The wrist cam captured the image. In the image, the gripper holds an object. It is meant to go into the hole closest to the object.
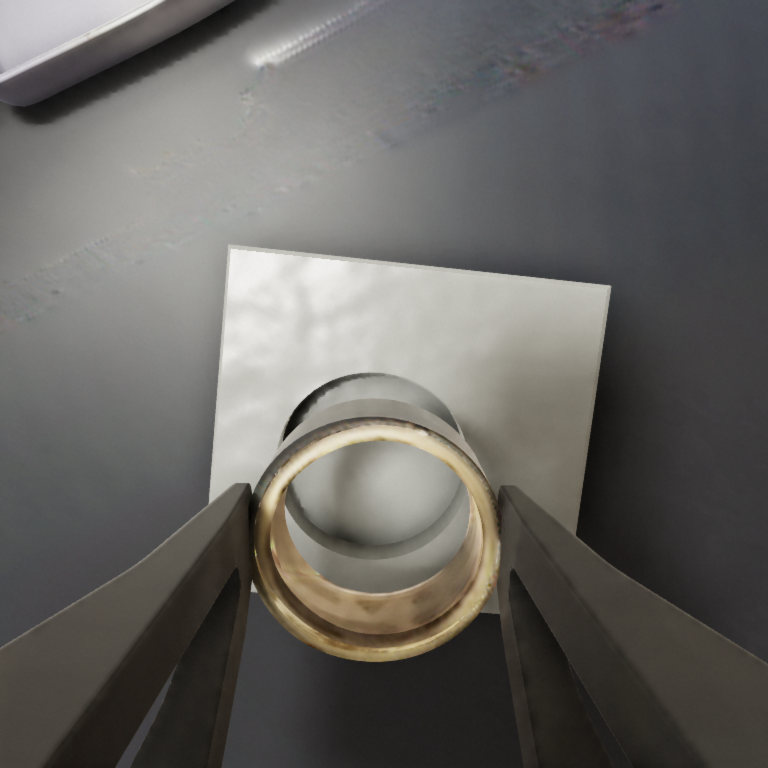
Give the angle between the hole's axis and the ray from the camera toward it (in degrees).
14°
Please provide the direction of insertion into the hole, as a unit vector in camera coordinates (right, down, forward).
[-0.02, -0.12, 0.99]
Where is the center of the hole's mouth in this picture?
(372, 467)
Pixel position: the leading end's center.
(376, 509)
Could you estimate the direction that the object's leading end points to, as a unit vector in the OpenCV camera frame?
[-0.01, -0.16, 0.99]
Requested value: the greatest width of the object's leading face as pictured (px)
228 px
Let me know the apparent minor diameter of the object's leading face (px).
215 px
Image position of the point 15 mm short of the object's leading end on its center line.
(376, 539)
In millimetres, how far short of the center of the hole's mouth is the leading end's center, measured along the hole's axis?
Can't tell exactly from nearly end-on: about 23 to 40 mm. A side view would settle it.
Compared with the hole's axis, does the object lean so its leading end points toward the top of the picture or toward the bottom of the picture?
Up
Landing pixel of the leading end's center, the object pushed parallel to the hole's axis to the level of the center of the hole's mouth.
(374, 470)
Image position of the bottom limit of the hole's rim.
(373, 560)
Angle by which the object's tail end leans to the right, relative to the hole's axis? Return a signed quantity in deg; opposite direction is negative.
-1
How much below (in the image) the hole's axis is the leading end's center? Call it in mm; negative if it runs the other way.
1
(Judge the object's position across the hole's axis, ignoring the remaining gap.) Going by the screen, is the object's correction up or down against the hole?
The correction is up on the screen.
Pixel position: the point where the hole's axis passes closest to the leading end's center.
(374, 505)
